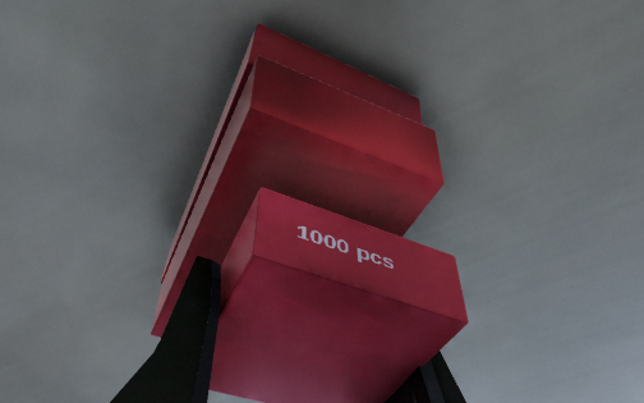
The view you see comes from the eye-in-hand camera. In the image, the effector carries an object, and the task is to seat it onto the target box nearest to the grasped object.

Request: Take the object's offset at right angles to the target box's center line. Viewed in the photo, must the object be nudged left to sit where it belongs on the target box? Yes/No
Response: Yes

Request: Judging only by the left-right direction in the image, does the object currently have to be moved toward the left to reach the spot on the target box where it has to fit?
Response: Yes

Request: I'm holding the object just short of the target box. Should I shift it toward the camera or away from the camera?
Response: I should shift it away from the camera.

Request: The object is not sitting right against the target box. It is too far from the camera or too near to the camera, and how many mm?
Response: Too near to the camera, by 4 mm.
